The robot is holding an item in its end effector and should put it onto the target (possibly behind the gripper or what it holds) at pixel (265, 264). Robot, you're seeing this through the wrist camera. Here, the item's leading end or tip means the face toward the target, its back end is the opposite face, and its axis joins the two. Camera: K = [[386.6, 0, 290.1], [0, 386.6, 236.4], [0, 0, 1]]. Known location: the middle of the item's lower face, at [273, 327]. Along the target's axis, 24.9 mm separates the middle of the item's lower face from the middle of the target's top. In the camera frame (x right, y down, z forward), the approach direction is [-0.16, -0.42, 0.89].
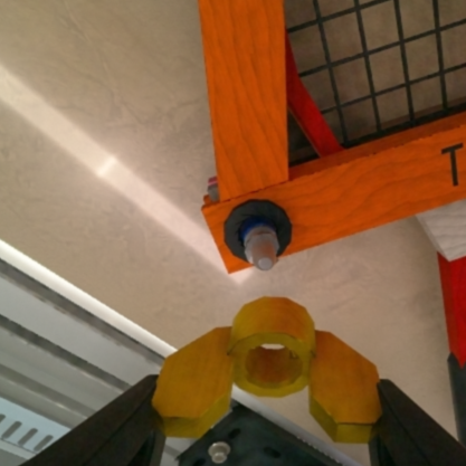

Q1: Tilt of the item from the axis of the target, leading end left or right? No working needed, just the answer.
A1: Right
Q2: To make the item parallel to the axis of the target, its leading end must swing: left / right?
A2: Left
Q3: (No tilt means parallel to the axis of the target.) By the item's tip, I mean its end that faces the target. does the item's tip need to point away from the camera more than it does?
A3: yes
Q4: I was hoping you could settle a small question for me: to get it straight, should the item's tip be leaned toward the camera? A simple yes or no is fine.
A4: No
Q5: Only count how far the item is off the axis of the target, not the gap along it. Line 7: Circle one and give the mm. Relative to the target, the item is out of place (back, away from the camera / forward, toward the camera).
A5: Back, away from the camera, 6 mm
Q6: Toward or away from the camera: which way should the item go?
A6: Toward the camera
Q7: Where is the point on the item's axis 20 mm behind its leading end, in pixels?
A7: [270, 387]
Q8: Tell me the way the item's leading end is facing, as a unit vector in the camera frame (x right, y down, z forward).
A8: [0.00, -0.48, 0.88]
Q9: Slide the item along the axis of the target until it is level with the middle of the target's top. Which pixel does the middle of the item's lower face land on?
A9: [264, 280]
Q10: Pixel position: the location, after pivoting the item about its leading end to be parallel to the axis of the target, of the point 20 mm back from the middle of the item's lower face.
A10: [284, 383]
